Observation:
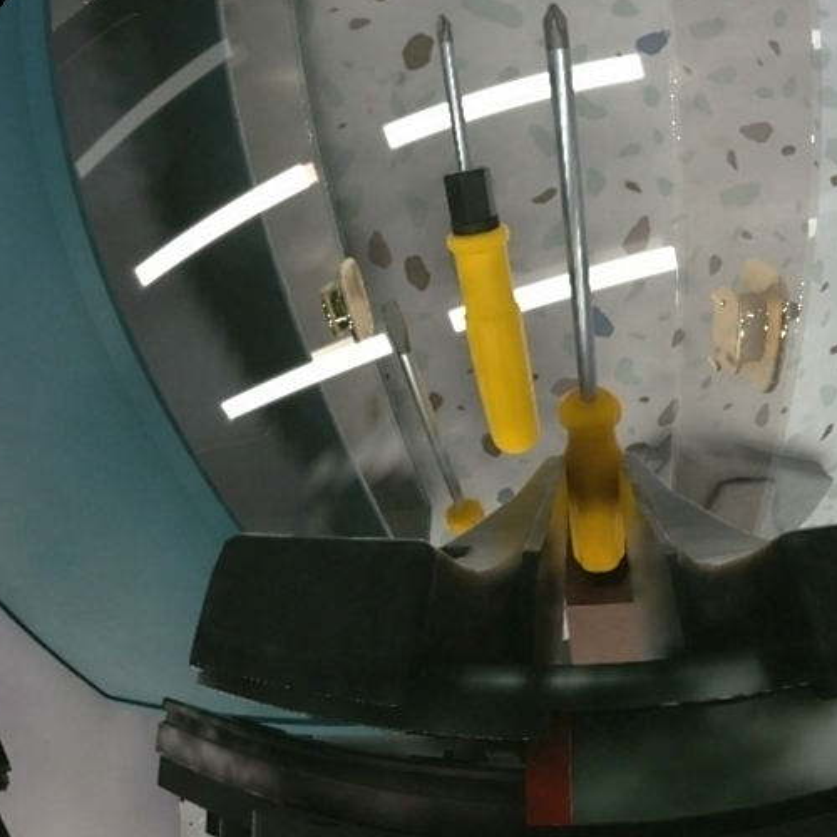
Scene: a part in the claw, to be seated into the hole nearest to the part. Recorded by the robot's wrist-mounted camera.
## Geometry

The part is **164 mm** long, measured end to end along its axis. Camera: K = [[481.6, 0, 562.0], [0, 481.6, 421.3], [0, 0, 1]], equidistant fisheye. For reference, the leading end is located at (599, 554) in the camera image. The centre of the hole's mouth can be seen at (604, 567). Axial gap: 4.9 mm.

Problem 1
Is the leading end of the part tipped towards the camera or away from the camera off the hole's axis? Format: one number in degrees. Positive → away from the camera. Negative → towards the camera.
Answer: 0
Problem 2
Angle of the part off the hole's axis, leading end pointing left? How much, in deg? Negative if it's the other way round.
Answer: -1
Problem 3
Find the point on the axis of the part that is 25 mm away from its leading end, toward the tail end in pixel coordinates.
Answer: (596, 508)
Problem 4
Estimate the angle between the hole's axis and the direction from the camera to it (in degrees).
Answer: 36
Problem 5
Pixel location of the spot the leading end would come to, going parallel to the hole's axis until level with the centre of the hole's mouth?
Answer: (599, 562)
